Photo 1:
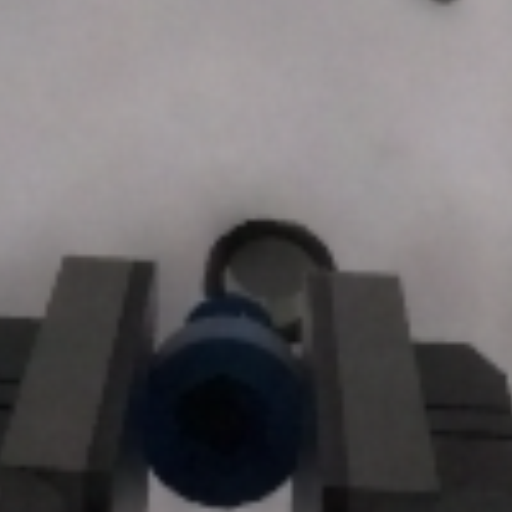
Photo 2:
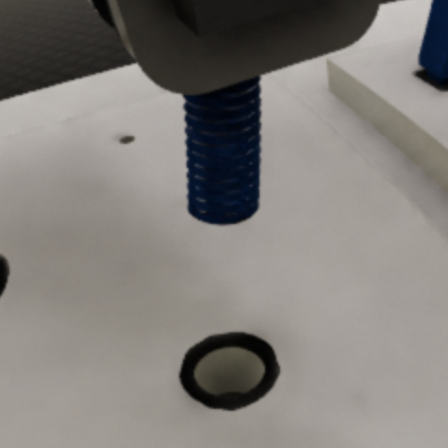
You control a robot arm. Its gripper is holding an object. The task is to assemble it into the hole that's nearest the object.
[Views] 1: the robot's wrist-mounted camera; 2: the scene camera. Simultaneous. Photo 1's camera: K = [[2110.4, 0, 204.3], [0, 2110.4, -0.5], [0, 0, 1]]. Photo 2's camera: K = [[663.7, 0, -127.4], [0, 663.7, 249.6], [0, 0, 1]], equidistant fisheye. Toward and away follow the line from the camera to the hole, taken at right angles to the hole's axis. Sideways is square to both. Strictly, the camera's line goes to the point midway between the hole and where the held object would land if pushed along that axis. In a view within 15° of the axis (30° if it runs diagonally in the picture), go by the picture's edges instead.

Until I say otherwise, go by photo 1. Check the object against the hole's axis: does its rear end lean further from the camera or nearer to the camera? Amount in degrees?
7° nearer

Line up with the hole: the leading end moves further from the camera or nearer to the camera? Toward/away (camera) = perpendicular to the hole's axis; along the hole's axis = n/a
further

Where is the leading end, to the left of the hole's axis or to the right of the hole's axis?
left

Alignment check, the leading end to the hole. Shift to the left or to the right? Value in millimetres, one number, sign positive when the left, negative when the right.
-3.3
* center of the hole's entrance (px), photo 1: (271, 283)
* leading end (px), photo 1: (229, 338)
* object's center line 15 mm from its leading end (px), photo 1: (226, 381)
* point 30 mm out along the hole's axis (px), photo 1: (264, 398)
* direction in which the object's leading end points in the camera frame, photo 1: [0.03, -0.06, 1.00]
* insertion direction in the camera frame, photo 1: [0.05, -0.17, 0.98]
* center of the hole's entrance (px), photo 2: (229, 368)
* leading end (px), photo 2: (223, 205)
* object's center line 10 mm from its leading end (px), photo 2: (222, 118)
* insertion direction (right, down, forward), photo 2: [0.37, 0.81, 0.47]
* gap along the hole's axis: 20.7 mm
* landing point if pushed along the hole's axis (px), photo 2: (234, 347)
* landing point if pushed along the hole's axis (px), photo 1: (237, 265)
